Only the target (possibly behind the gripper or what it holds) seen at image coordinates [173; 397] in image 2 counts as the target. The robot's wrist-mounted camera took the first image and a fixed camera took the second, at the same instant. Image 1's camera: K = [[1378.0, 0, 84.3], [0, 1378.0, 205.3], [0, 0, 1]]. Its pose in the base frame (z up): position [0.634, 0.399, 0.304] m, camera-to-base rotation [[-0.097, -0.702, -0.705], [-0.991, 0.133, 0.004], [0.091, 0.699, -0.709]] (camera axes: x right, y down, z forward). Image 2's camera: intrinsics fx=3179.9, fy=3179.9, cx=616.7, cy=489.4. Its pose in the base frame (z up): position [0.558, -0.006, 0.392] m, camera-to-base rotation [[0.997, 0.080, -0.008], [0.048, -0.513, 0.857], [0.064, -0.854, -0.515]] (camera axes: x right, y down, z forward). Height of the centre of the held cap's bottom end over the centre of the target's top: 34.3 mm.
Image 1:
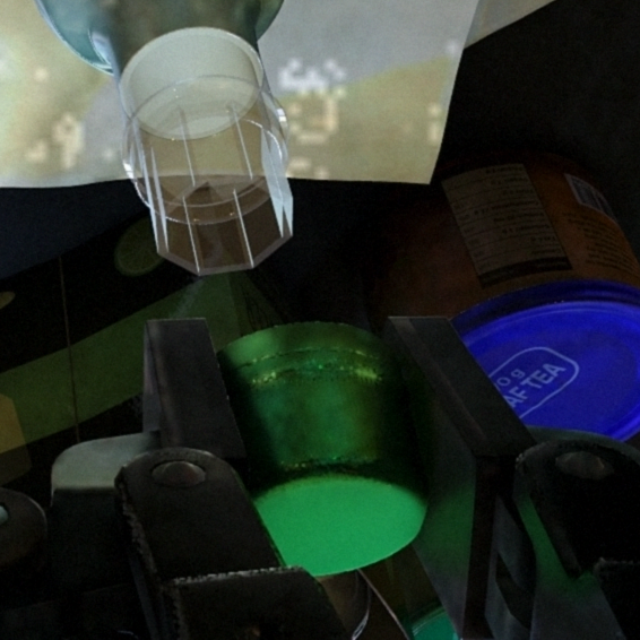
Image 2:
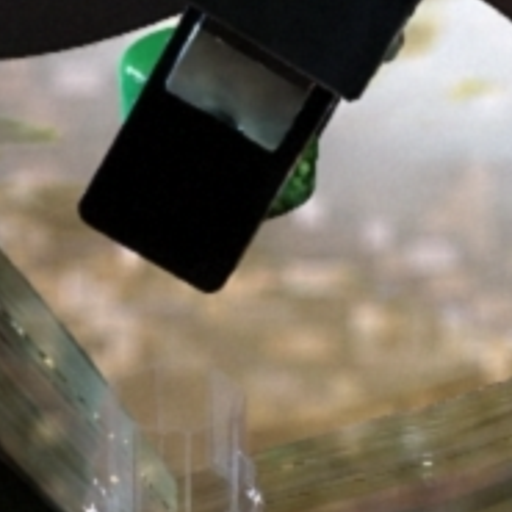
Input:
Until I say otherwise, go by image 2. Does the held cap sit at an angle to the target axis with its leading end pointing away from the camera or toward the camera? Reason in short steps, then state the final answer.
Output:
Leading end at (221, 189)
10 mm back along its center line: (218, 119)
If it were straight, that would be at (222, 121)
The difference has a component of 1.5 px away from the camera
At about 3.19 px/mm, that's 1.5 / 3.19 = 0.5 mm
Its tail end leans asin(0.5 / 10) = 3° that way, so its leading end points toward the camera
=> Toward

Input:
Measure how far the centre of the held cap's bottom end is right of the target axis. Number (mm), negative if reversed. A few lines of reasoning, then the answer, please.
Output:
Leading end at (221, 189), target at (173, 397)
Gap along the axis ≈ 34.3 mm
Pushed straight on, it lands at (221, 411)
Its miss has a component of 48.0 px right
Scale that way ≈ 7.22 px/mm
Offset = 48.0 / 7.22 = 6.6 mm
=> 6.6

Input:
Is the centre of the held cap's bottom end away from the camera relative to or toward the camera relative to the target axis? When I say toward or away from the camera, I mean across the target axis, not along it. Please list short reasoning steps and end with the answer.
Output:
Image 2: leading end at (221, 189), target at (173, 397)
Image 1: leading end at (295, 382), target at (225, 226)
Let g be the gap along the axis, d the offset away from image 2's camera, and s the offset to the right in image 2
s ≈ 6.6 mm
In image 2 it looks 27.7 mm out along the axis: 0.87 g + 0.49 d = 27.7
In image 1 it looks 3.9 mm across the axis (right is positive): -1.0 d - 0.03 s = 3.9
Solving: g = 34.1 mm, d = -4.1 mm
=> Toward

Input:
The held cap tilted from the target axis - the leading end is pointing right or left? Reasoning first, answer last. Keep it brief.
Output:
Leading end at (221, 189)
10 mm back along its center line: (218, 119)
If it were straight, that would be at (222, 121)
The difference has a component of 3.8 px left
At about 7.62 px/mm, that's 3.8 / 7.62 = 0.5 mm
Its tail end leans asin(0.5 / 10) = 3° that way, so its leading end points right
=> Right
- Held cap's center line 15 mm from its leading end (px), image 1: (316, 492)
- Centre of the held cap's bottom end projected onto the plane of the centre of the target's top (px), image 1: (245, 187)

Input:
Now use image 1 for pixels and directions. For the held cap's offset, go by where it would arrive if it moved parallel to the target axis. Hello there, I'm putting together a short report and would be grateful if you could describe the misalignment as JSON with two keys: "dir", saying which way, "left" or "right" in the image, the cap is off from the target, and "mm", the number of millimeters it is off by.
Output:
{"dir": "right", "mm": 4.0}

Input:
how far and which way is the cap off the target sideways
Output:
4.0 mm right
